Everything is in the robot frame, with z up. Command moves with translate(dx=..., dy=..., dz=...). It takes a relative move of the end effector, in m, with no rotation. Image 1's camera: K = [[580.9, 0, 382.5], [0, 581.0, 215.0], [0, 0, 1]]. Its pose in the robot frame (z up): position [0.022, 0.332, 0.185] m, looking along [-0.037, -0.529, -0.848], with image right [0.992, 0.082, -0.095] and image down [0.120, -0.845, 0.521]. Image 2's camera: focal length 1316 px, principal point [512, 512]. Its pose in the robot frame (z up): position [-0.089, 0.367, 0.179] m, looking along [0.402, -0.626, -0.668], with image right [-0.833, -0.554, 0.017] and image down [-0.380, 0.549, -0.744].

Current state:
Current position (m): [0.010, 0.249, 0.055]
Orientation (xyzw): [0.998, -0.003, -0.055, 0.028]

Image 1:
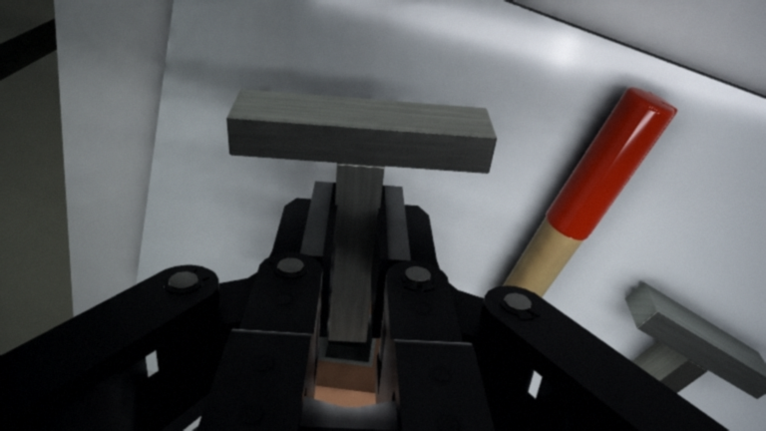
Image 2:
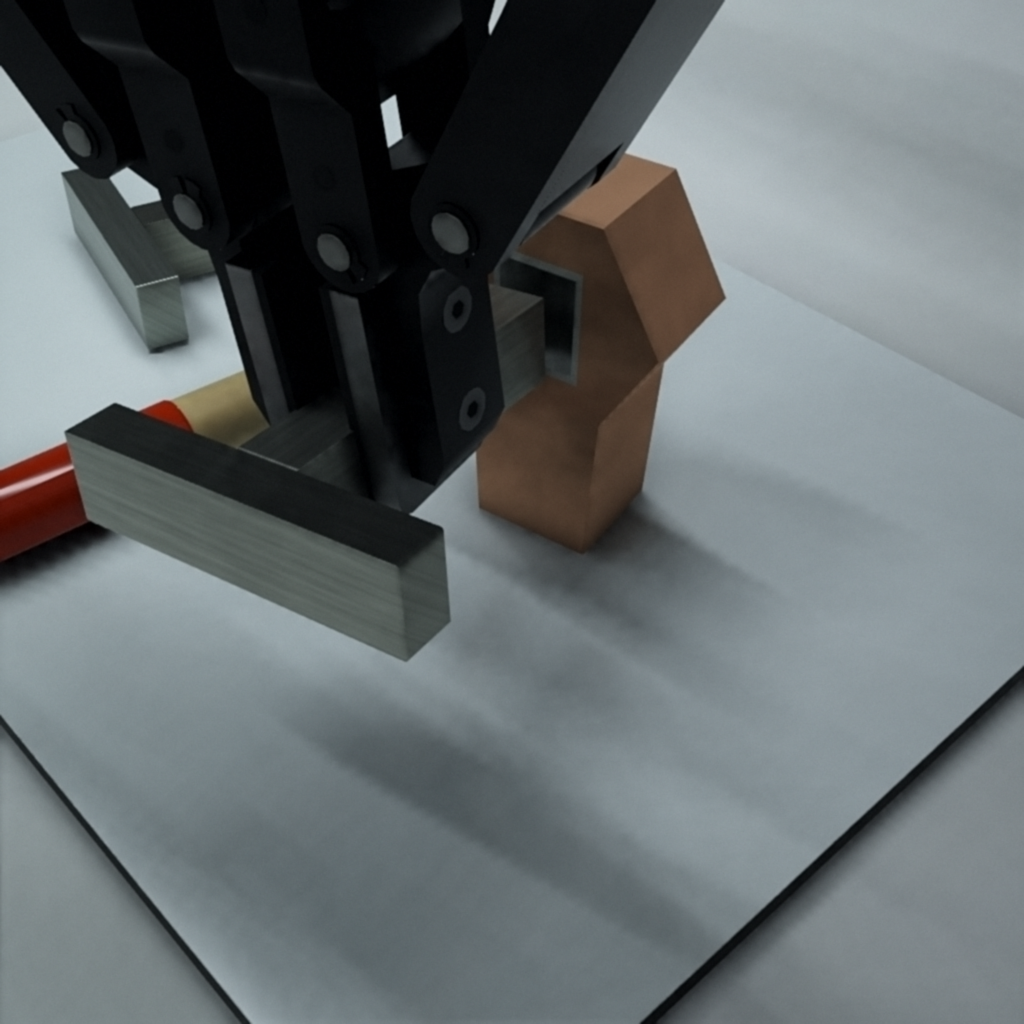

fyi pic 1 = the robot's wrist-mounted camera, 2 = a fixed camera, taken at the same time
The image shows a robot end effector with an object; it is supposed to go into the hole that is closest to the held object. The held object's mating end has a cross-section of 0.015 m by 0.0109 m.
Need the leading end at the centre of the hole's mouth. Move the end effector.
translate(dx=0.000, dy=-0.006, dz=0.000)
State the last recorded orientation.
[0.998, -0.003, -0.055, 0.028]
